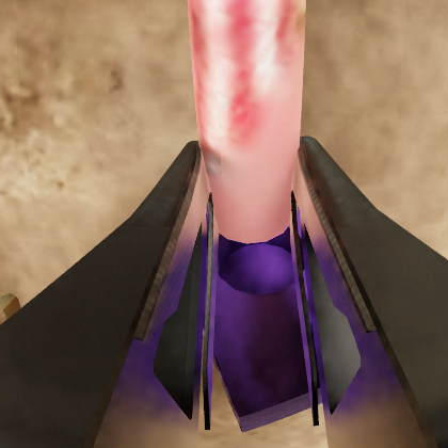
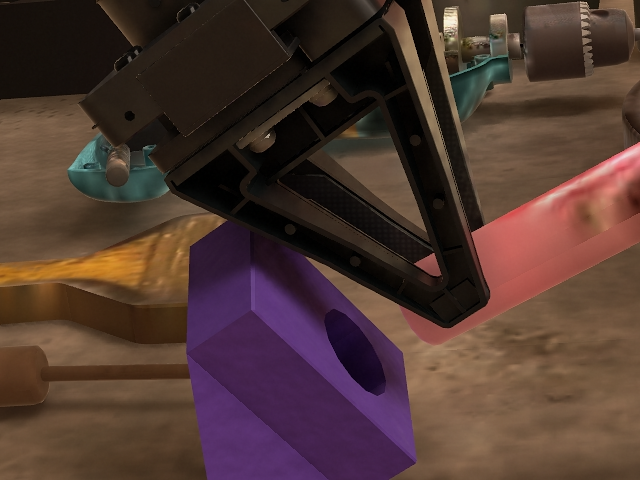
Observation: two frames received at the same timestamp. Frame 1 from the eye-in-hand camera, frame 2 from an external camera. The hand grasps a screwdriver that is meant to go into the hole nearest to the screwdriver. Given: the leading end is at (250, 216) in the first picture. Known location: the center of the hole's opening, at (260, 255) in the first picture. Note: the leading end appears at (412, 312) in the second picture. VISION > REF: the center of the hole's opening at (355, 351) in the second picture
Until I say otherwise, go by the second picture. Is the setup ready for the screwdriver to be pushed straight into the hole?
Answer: Not yet. Tilt the screwdriver's tail end 5° up in the image, pivoting on its leading end. Shift the screwdriver 2 mm toward the camera. Then slide it straight in.
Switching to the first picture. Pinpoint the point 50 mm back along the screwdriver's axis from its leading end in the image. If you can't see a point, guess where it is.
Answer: (247, 31)
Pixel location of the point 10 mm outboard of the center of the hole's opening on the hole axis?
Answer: (260, 234)
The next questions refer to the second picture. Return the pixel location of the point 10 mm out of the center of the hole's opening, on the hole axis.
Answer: (385, 332)
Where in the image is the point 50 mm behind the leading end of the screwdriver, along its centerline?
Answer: (581, 223)
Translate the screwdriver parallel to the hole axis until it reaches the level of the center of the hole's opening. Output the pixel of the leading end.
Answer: (356, 348)
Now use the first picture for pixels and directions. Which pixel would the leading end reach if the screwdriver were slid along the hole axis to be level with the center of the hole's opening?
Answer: (252, 255)
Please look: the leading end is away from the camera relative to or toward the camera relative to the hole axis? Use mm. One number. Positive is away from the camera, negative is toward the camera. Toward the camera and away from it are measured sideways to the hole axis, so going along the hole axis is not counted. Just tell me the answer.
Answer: 0
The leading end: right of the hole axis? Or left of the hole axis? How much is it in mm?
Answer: left, 2 mm
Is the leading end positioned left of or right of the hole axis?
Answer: left
